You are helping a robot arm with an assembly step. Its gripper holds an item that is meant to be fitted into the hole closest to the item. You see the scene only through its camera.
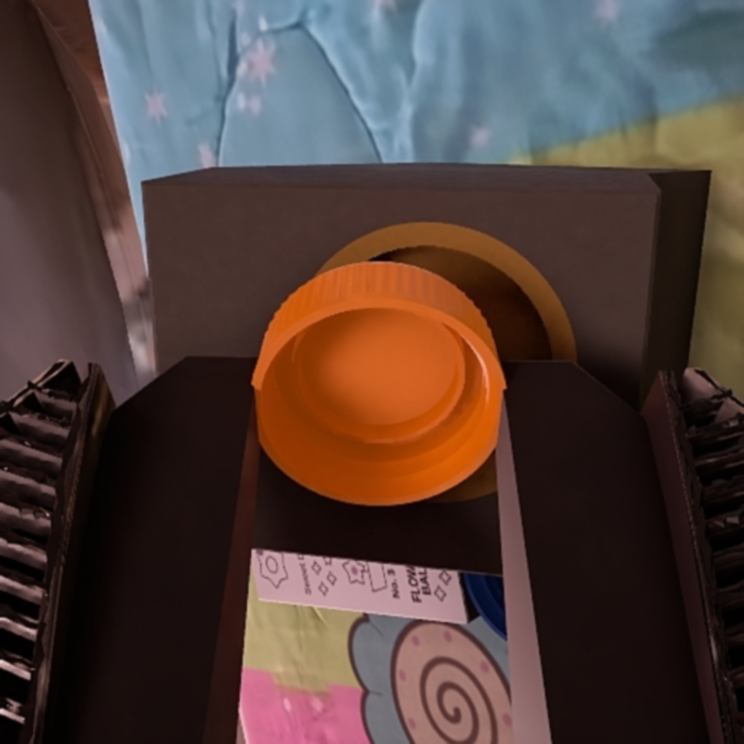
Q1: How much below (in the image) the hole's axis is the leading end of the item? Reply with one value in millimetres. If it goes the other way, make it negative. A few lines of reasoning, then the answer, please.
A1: Leading end at (378, 358), hole at (427, 368)
Gap along the axis ≈ 14.4 mm
Pushed straight in, it lands at (399, 331)
Its miss has a component of 35.5 px up in the image
Scale that way ≈ 6.58 px/mm
Offset = 35.5 / 6.58 = 5.4 mm
Answer: -5.4
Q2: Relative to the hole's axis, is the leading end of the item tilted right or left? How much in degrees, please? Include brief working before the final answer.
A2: Leading end at (378, 358)
10 mm back along its center line: (378, 404)
If it were straight, that would be at (361, 381)
The difference has a component of 16.1 px right
At about 8.08 px/mm, that's 16.1 / 8.08 = 2.0 mm
Its back end leans asin(2.0 / 10) = 12° that way, so its leading end points left
Answer: Left, 12°
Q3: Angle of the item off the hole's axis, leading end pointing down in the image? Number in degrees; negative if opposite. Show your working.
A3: Leading end at (378, 358)
10 mm back along its center line: (378, 404)
If it were straight, that would be at (361, 381)
The difference has a component of 23.2 px down in the image
At about 7.83 px/mm, that's 23.2 / 7.83 = 3.0 mm
Its back end leans asin(3.0 / 10) = 17° that way, so its leading end points up in the image
Answer: -17
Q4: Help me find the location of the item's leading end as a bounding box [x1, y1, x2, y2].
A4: [264, 256, 492, 447]
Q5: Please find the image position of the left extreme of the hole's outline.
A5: (309, 361)
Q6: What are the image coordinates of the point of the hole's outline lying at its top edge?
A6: (430, 245)
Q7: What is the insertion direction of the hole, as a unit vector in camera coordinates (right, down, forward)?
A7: [0.22, -0.29, 0.93]
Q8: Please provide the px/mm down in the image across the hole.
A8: 6.5
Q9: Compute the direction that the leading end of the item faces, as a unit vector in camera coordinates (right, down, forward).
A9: [0.01, -0.57, 0.82]
